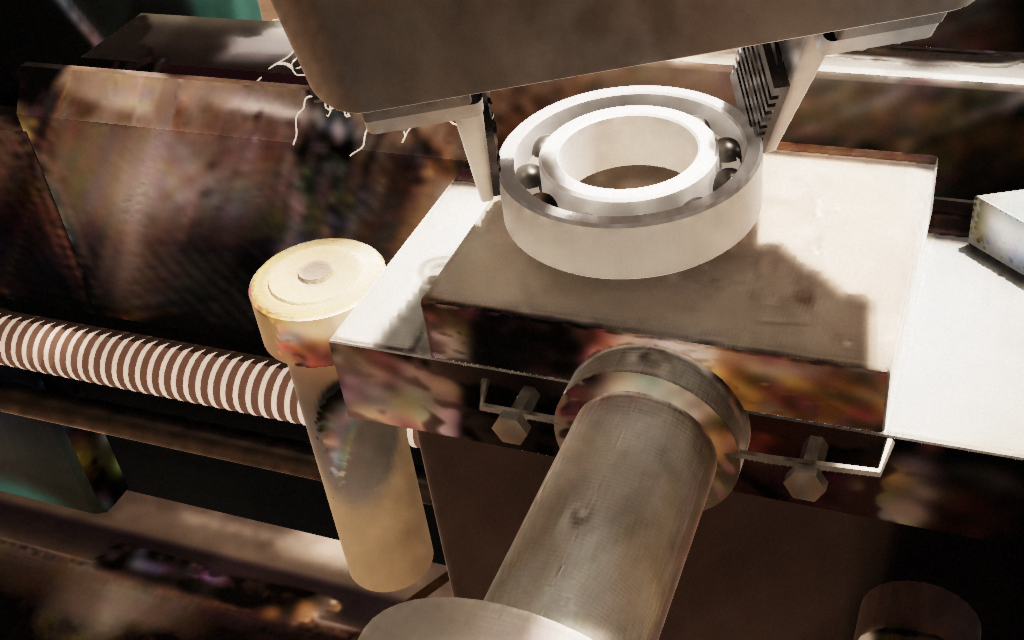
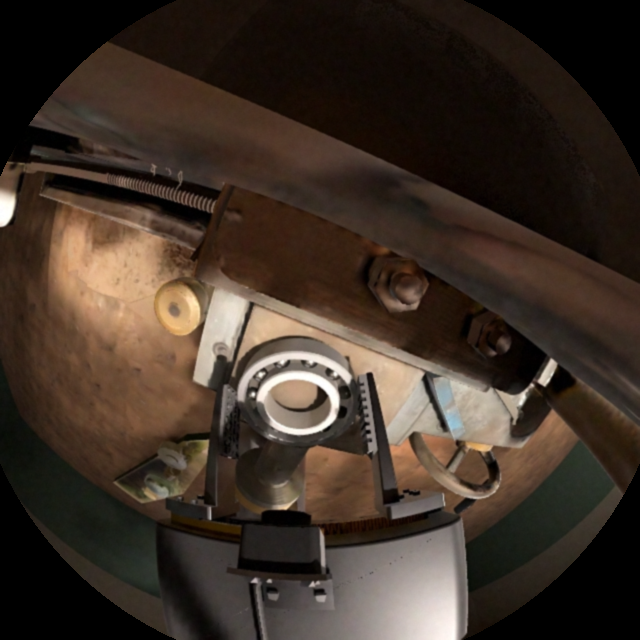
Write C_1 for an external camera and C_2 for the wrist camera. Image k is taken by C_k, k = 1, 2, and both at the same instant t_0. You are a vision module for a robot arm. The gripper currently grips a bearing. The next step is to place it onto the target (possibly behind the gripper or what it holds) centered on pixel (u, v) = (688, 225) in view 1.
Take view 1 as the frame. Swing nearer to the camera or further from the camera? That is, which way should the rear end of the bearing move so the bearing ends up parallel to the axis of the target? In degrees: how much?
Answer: 1.3 degrees further
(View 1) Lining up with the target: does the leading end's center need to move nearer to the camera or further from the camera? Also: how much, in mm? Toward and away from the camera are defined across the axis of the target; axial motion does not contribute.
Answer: 5.7 mm nearer
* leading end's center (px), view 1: (631, 202)
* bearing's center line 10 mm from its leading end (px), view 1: (629, 171)
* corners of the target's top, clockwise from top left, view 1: (544, 120), (939, 155), (891, 373), (416, 301)
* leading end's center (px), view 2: (299, 389)
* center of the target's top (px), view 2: (322, 394)
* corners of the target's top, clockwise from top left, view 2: (258, 290), (433, 361), (364, 456), (220, 414)
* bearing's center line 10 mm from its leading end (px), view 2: (298, 399)
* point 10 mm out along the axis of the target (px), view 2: (322, 403)
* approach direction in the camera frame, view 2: [-0.03, -0.32, 0.95]
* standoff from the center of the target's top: 4.7 mm
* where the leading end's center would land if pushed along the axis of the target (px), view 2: (299, 385)
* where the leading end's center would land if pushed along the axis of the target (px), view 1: (632, 216)
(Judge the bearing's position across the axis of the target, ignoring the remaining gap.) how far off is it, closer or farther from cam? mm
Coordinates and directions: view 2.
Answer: closer, 7.0 mm
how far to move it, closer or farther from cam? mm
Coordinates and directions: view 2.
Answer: farther, 7.0 mm
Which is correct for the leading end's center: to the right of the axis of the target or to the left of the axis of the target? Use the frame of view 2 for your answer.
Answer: left
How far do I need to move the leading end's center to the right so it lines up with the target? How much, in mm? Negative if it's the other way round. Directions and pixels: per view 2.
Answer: +14.6
